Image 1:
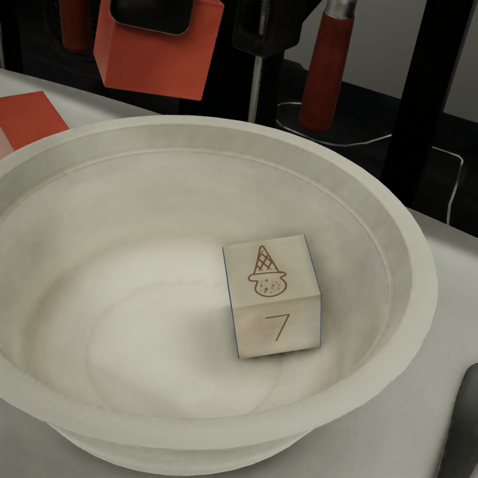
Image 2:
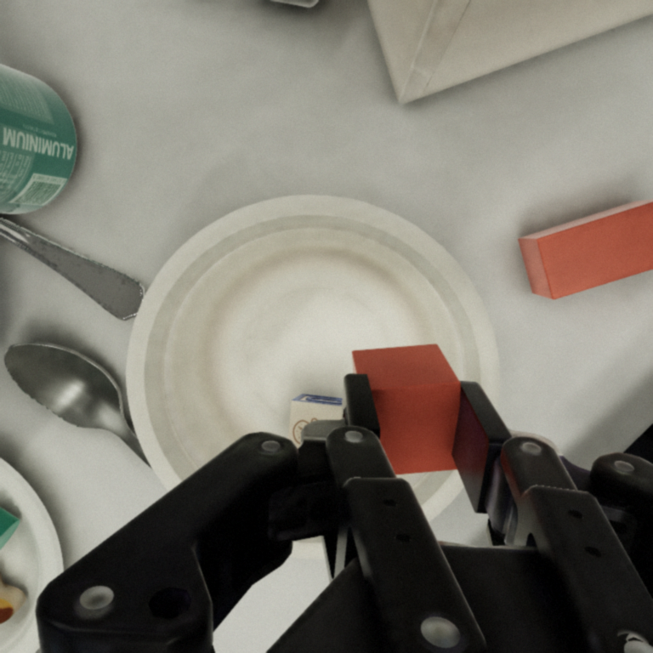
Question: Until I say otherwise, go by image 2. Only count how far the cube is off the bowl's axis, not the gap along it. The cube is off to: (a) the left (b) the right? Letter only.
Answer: b
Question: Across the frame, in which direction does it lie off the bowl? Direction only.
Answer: right
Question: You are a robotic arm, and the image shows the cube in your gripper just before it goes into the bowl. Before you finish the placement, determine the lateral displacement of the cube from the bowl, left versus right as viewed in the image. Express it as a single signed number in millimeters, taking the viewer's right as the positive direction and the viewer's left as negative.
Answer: +31.9 mm
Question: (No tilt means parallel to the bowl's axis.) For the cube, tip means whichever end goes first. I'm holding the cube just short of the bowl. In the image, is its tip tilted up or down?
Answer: Up
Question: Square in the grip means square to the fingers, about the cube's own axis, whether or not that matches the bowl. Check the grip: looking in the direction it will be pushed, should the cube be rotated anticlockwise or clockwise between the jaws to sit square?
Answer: It should be rotated clockwise between the jaws.
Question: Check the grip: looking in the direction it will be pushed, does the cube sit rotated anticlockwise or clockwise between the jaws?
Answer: It sits rotated anticlockwise between the jaws.
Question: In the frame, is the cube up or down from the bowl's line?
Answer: It's up from the line in the frame.
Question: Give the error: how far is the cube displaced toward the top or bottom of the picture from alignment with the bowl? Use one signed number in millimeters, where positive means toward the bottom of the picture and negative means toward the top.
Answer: -10.7 mm
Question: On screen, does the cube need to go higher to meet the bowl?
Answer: No
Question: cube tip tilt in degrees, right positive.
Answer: -5
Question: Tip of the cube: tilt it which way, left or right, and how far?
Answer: 5° to the right
